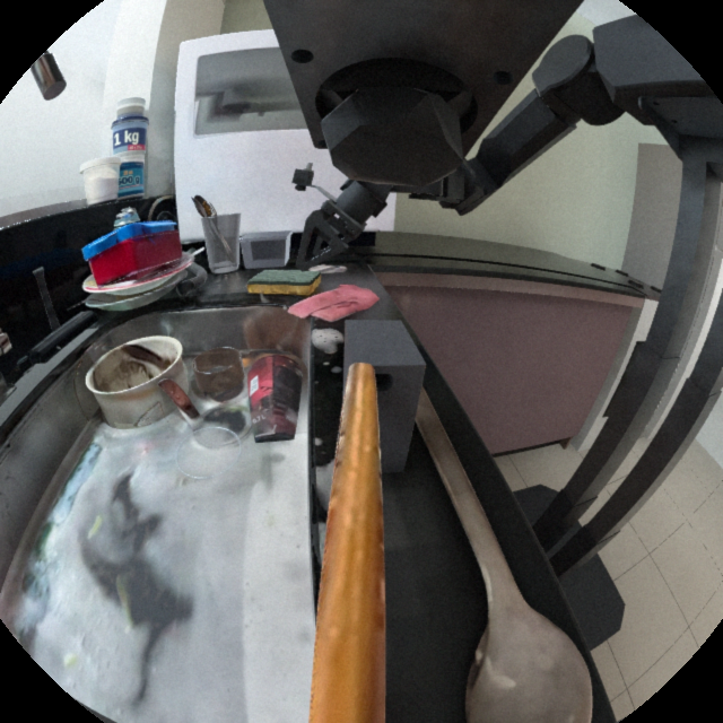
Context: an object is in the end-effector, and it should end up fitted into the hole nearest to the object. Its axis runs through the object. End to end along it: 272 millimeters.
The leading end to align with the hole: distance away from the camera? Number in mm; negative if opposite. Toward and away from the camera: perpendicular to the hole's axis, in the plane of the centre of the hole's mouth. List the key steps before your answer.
Leading end at (361, 370), hole at (377, 382)
Gap along the axis ≈ 4.6 mm
Pushed straight in, it lands at (360, 364)
Its miss has a component of 21.9 px towards the camera
Scale that way ≈ 1.84 px/mm
Offset = 21.9 / 1.84 = 11.9 mm
So: 11.9
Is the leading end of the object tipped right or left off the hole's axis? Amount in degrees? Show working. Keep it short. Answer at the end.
Leading end at (361, 370)
50 mm back along its center line: (357, 467)
If it were straight, that would be at (380, 458)
The difference has a component of 24.4 px left
At about 3.28 px/mm, that's 24.4 / 3.28 = 7.4 mm
Its rear end leans asin(7.4 / 50) = 9° that way, so its leading end points right
So: right, 9 degrees
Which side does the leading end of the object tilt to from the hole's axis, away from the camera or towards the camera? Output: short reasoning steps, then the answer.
Leading end at (361, 370)
50 mm back along its center line: (357, 467)
If it were straight, that would be at (380, 458)
The difference has a component of 5.3 px away from the camera
At about 2.09 px/mm, that's 5.3 / 2.09 = 2.5 mm
Its rear end leans asin(2.5 / 50) = 3° that way, so its leading end points towards the camera
So: towards
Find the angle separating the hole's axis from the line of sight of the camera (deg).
36 degrees
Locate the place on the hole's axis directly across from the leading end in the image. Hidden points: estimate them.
(379, 388)
